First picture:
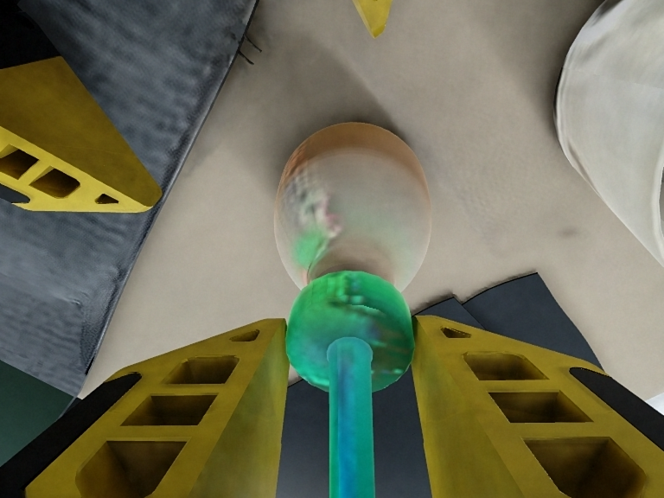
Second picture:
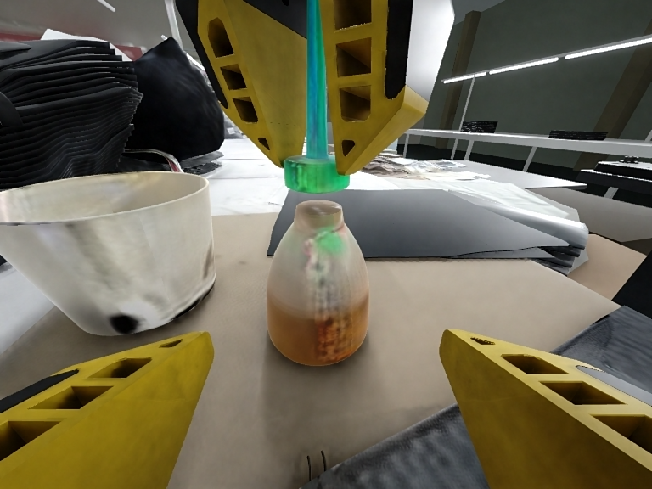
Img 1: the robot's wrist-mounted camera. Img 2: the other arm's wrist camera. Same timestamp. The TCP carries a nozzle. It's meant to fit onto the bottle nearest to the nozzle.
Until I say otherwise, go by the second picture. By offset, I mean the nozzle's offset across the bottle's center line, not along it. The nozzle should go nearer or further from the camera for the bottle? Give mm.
Further, 1 mm.

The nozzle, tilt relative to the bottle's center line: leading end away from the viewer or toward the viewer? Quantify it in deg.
1 deg away

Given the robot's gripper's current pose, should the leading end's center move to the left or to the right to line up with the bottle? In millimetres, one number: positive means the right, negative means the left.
1

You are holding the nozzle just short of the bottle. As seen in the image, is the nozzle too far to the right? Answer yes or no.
No

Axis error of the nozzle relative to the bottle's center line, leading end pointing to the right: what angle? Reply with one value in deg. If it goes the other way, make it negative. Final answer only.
1
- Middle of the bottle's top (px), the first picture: (350, 298)
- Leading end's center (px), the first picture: (349, 320)
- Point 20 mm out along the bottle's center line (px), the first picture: (349, 346)
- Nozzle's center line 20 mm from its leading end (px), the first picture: (349, 377)
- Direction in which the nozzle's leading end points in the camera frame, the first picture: [0.04, -0.47, 0.88]
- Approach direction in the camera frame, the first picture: [0.05, -0.49, 0.87]
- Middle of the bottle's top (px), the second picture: (319, 206)
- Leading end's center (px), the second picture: (317, 184)
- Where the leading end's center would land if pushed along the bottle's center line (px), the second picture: (317, 207)
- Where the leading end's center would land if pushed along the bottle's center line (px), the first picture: (350, 293)
